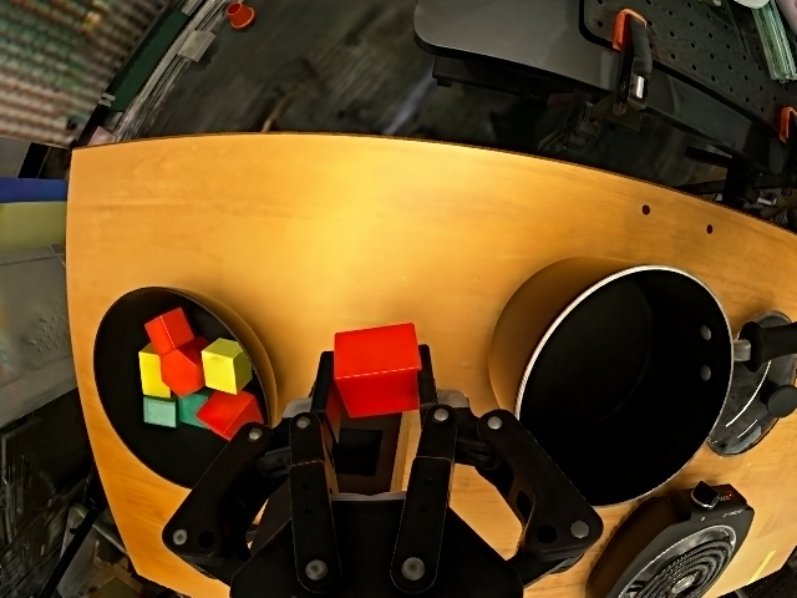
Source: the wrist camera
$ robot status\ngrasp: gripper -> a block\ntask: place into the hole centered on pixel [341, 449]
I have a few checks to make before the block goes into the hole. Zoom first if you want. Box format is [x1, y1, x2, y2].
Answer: [230, 260, 530, 560]
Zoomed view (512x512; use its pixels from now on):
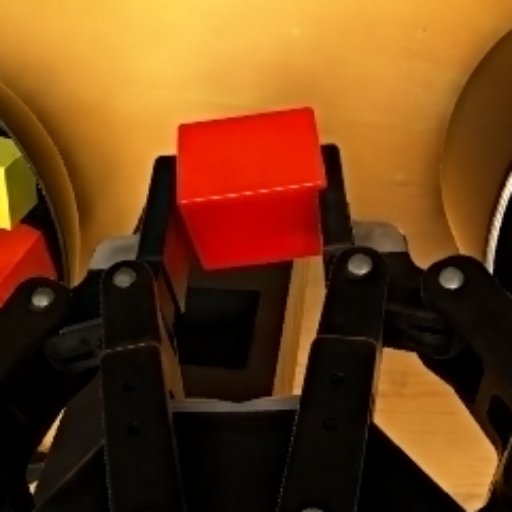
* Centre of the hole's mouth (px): [189, 324]
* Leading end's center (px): [263, 226]
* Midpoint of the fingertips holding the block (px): [253, 172]
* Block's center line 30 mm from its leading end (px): [250, 164]
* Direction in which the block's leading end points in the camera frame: [0.09, 0.71, 0.70]
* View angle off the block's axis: 32°
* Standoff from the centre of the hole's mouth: 30.8 mm
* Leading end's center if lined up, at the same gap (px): [167, 259]
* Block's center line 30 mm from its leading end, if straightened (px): [249, 145]
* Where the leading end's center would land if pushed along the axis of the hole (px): [275, 293]
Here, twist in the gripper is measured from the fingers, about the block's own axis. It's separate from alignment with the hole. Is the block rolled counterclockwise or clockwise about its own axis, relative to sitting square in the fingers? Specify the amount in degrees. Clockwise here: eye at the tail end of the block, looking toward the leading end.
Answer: Counterclockwise, 4°
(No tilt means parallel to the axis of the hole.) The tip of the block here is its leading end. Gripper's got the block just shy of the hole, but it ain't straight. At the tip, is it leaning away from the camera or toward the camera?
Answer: Away
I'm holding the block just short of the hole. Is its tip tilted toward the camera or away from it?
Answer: Away from the camera.
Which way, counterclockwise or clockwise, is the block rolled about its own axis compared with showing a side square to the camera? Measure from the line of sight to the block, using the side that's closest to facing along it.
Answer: Clockwise
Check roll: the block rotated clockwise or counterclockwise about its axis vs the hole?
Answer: Counterclockwise
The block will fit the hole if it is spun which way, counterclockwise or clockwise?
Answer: clockwise
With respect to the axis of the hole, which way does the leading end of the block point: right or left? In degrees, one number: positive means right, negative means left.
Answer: +3
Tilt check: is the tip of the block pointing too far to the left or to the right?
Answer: right
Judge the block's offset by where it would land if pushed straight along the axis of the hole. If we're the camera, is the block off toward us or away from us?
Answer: away from us
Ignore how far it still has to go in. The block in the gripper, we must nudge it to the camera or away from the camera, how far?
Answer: To the camera, 4.0 mm.
